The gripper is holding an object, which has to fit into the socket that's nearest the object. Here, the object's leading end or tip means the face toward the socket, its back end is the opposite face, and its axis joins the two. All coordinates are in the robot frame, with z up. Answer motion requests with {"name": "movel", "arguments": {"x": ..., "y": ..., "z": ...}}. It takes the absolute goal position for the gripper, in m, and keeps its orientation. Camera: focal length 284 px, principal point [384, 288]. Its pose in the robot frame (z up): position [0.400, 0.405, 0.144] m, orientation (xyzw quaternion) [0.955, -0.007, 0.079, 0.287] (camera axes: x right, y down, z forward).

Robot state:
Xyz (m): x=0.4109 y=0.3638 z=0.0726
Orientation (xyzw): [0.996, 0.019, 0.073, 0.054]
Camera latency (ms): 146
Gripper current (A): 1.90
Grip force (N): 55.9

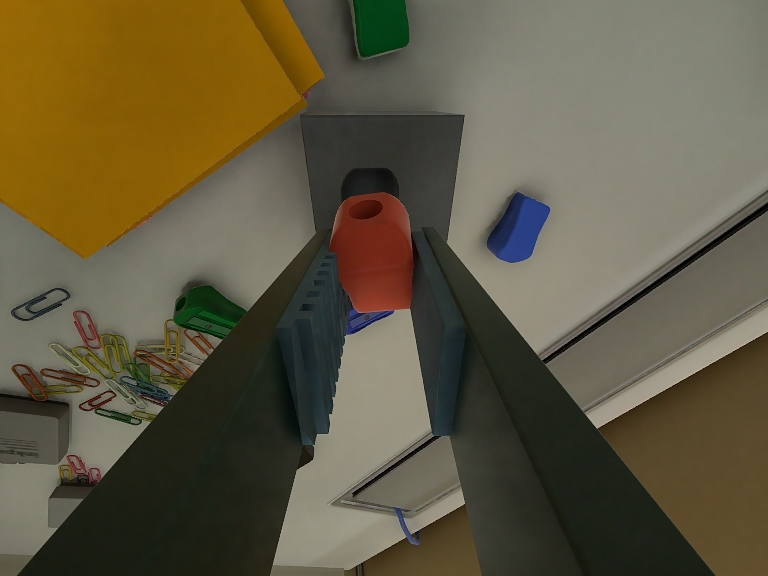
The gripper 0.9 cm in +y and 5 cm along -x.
{"name": "movel", "arguments": {"x": 0.3609, "y": 0.3728, "z": 0.0726}}

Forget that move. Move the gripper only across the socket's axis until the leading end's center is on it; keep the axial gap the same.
{"name": "movel", "arguments": {"x": 0.4128, "y": 0.3607, "z": 0.0726}}
